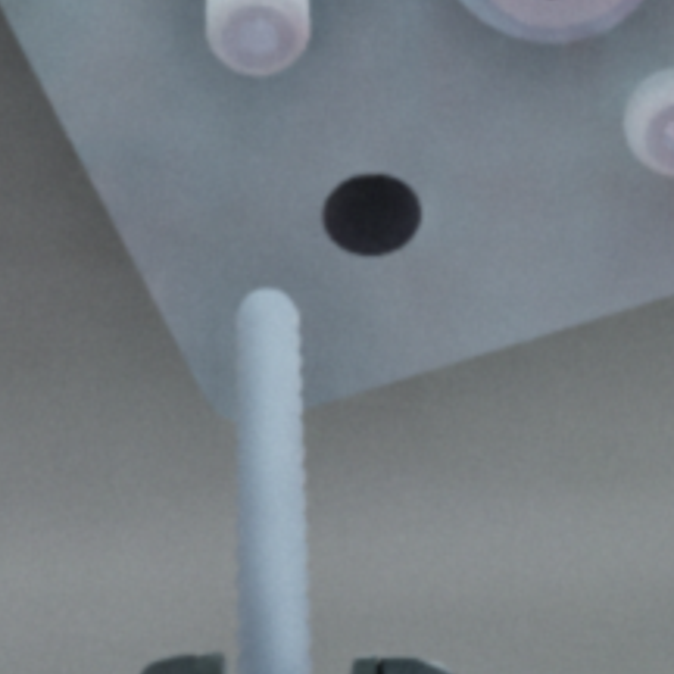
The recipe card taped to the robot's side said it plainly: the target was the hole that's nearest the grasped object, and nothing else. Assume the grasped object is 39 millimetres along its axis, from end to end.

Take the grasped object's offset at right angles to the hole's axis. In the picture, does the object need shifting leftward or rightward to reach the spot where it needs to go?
It needs shifting rightward.
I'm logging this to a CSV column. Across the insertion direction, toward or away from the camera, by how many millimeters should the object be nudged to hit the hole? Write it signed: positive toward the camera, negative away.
-3.7
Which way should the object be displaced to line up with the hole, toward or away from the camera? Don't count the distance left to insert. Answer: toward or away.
away
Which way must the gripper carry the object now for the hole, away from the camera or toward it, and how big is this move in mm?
Away from the camera, 3.7 mm.
